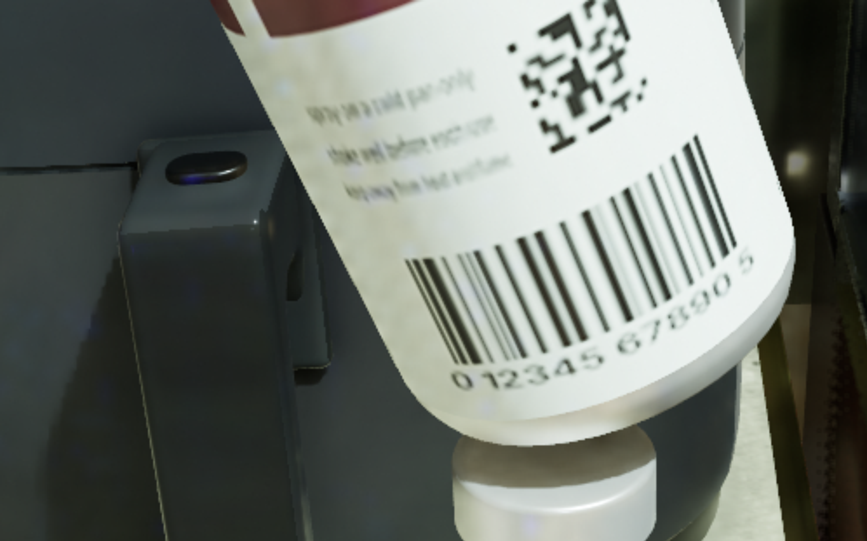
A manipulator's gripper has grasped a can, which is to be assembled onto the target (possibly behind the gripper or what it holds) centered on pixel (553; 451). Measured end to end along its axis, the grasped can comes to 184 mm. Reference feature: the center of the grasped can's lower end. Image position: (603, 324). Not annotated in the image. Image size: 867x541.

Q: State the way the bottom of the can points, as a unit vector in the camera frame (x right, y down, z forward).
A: [0.41, 0.76, 0.50]
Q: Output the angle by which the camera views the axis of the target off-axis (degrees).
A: 58
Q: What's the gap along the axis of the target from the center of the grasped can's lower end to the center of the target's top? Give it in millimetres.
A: 11 mm
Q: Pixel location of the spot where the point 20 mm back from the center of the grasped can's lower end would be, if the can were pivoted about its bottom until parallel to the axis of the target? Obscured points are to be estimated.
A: (602, 181)
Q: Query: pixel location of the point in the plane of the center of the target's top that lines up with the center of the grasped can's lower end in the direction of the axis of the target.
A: (604, 398)
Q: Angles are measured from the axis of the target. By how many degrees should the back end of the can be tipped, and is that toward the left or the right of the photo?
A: 19°, toward the right.
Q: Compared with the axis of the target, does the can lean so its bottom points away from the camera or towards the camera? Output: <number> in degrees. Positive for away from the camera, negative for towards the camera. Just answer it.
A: 5
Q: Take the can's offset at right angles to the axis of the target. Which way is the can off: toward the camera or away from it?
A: Away from the camera, 13 mm.
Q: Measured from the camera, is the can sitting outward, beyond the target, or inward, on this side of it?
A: Outward
